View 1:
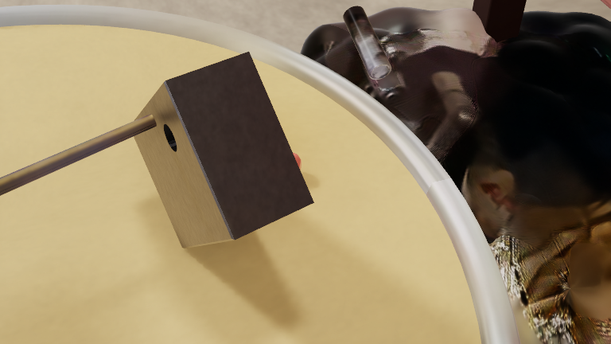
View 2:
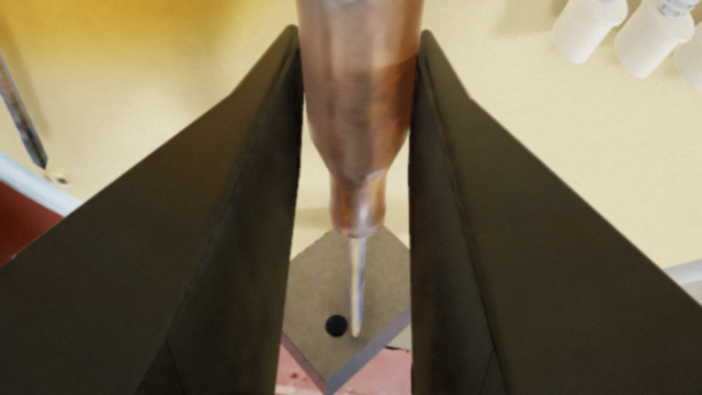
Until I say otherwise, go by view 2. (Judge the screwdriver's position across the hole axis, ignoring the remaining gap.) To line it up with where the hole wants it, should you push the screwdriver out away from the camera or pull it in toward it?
Push out
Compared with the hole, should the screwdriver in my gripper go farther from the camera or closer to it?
It should go farther from the camera.
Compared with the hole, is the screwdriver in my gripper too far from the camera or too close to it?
It's too close to the camera.
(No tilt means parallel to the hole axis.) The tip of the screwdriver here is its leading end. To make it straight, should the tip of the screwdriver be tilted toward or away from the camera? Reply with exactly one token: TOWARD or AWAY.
AWAY
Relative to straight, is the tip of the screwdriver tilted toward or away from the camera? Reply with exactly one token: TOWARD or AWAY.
TOWARD
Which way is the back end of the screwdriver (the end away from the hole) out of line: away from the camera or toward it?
Away from the camera
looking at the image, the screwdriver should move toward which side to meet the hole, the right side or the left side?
the left side
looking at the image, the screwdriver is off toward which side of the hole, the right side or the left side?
the right side
